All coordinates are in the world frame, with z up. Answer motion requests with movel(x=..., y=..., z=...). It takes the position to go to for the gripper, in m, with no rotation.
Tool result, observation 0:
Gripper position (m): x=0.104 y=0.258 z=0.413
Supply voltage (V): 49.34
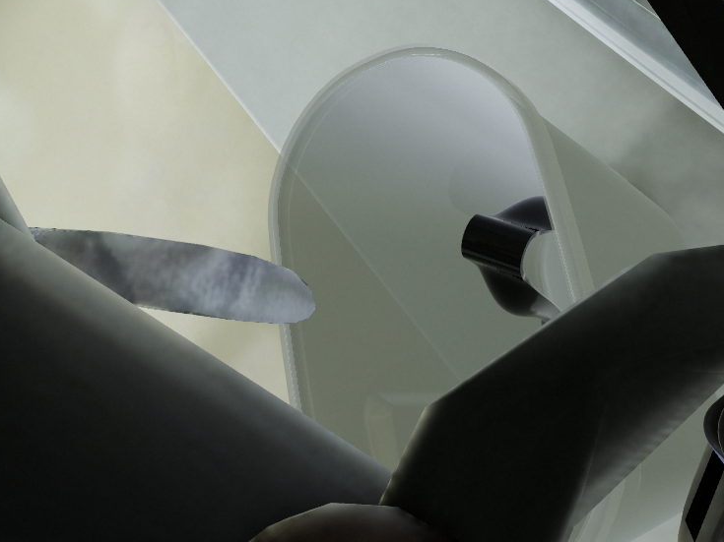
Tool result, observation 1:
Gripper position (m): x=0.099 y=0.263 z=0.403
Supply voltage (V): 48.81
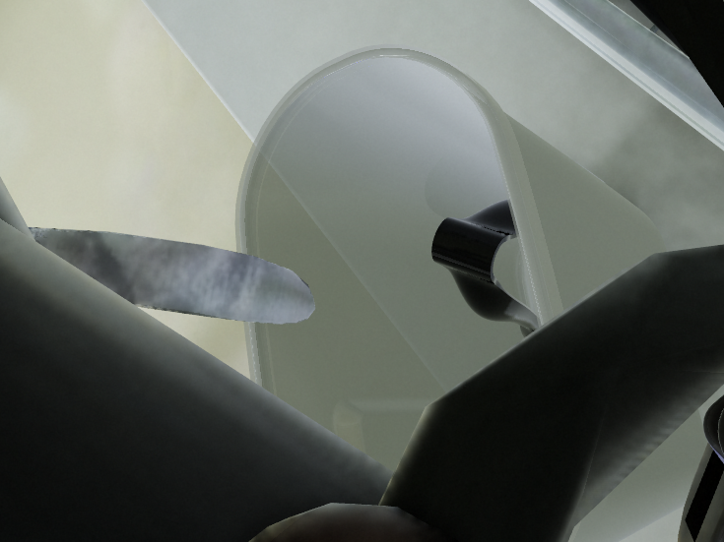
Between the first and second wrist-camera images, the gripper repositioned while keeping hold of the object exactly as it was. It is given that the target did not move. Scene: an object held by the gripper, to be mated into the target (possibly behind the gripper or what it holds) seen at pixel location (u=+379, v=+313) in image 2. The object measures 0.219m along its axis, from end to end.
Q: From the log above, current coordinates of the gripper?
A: x=0.099 y=0.263 z=0.403
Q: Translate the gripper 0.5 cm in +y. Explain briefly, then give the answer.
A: Now at x=0.099 y=0.263 z=0.403
Move by x=0.000 y=0.005 z=0.000
x: 0.099 + 0.000 = 0.099
y: 0.263 + 0.005 = 0.268
z: 0.403 + 0.000 = 0.403
=> movel(x=0.099, y=0.268, z=0.403)
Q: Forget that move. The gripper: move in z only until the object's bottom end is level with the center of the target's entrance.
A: movel(x=0.099, y=0.263, z=0.401)
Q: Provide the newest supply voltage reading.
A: 48.81 V
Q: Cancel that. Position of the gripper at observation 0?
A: x=0.104 y=0.258 z=0.413
